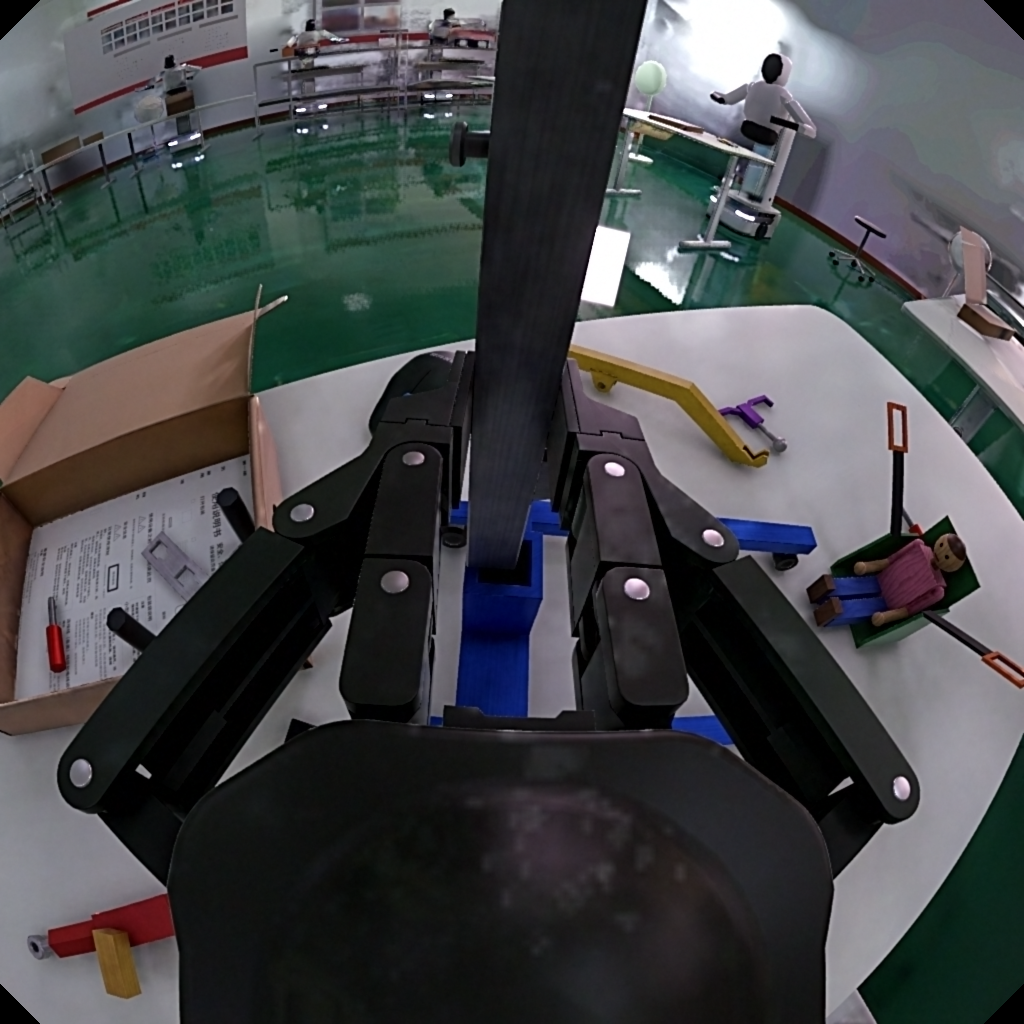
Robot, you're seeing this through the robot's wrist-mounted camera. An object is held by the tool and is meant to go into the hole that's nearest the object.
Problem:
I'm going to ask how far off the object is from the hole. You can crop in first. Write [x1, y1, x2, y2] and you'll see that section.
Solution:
[400, 400, 620, 620]
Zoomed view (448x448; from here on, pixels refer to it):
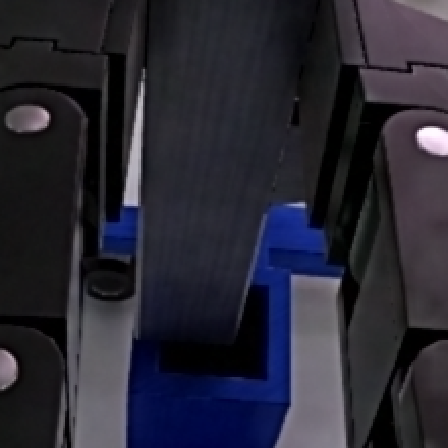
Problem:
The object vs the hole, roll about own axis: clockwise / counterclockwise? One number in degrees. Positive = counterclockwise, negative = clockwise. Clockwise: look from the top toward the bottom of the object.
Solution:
1.1
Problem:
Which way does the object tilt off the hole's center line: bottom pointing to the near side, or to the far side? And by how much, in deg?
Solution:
Far side, 4.3°
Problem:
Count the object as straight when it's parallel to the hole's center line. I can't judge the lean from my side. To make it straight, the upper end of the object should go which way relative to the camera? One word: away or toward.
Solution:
away
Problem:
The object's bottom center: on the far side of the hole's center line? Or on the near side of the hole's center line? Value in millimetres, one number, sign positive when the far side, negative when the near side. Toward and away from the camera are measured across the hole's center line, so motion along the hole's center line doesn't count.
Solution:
4.5
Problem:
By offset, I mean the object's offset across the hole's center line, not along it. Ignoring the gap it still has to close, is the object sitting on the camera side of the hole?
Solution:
No
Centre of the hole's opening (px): x=213, y=328
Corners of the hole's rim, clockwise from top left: x=164, y=279, x=266, y=287, x=264, y=379, x=156, y=370
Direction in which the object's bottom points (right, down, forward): [-0.10, 0.52, 0.85]
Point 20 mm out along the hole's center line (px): x=222, y=274
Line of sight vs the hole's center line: 30.1°
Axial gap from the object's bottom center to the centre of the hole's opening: 1.7 mm
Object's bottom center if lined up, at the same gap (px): x=213, y=323
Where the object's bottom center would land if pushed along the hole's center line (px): x=186, y=304
